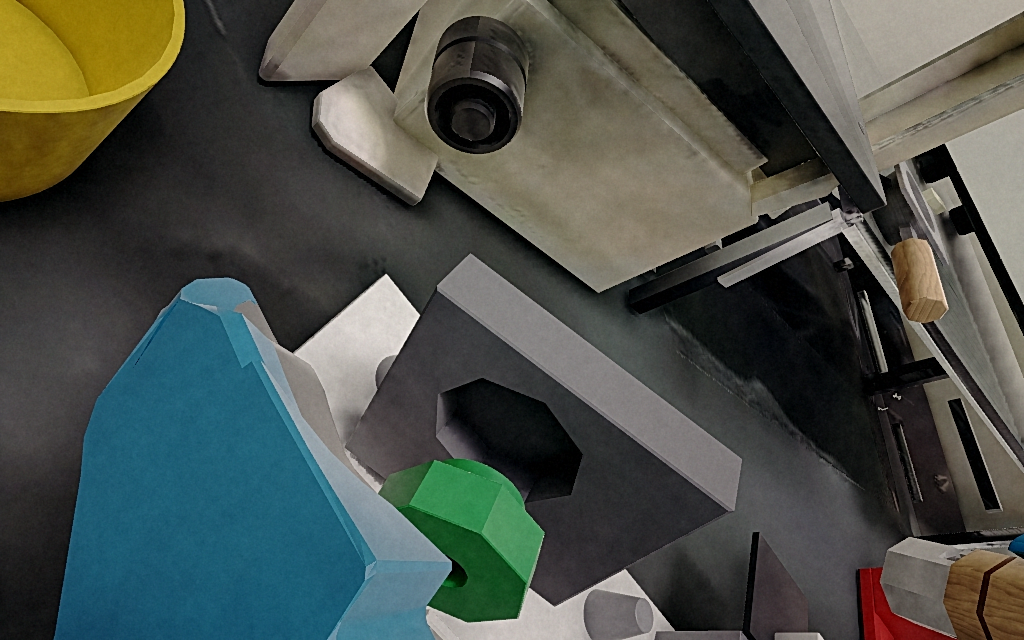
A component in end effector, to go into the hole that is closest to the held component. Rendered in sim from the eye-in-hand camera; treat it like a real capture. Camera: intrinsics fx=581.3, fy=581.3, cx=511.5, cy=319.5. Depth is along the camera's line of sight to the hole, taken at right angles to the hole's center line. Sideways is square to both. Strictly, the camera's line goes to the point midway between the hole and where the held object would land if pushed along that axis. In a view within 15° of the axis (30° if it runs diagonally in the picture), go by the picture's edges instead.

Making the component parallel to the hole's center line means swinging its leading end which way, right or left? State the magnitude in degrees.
Right, 4°
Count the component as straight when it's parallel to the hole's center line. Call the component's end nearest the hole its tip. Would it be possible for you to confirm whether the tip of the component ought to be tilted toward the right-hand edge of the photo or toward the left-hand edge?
It ought to be tilted toward the right-hand edge.
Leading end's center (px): [476, 494]
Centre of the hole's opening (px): [504, 444]
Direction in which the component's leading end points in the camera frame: [0.33, -0.55, 0.77]
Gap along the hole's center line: 19.8 mm
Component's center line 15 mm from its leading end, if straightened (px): [449, 539]
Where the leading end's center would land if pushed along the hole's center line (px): [506, 444]
